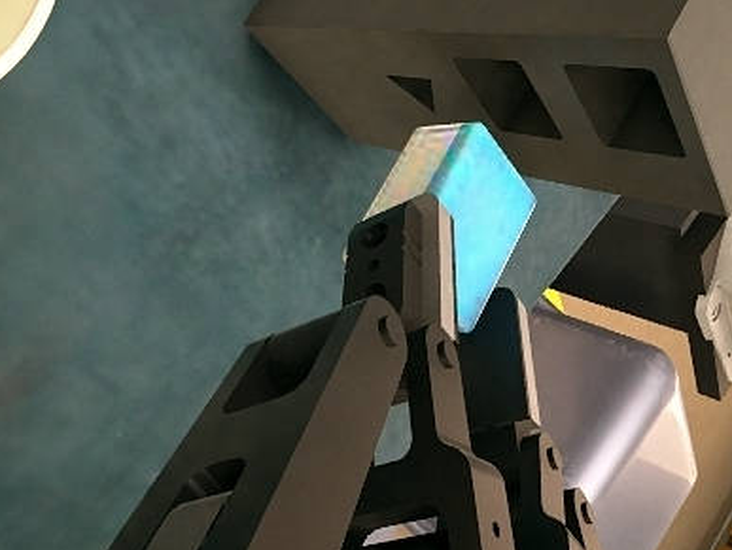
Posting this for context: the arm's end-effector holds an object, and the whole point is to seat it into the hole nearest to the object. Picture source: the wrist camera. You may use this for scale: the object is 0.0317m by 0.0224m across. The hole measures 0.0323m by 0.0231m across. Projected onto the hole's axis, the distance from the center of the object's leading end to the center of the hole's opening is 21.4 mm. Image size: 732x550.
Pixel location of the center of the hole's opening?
(508, 99)
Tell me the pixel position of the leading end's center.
(478, 162)
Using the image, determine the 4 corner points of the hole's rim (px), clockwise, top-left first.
(448, 56), (518, 61), (564, 140), (499, 130)
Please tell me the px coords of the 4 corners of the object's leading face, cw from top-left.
(416, 123), (482, 118), (540, 199), (476, 198)
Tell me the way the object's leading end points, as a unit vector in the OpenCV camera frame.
[0.46, -0.84, 0.28]
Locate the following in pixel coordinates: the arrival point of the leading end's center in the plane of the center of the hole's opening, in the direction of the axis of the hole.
(517, 96)
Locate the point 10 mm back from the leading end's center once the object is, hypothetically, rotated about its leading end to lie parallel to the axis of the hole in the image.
(460, 193)
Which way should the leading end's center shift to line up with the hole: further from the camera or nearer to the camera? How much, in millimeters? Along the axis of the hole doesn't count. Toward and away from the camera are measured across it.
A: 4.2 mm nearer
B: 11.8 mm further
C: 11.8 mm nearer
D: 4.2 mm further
D
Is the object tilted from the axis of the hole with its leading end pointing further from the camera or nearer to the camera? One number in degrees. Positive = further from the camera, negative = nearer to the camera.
8
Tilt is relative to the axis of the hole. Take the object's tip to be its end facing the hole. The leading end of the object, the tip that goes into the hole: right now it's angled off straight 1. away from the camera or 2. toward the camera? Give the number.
1
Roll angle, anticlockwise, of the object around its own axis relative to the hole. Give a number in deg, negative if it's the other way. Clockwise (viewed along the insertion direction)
7
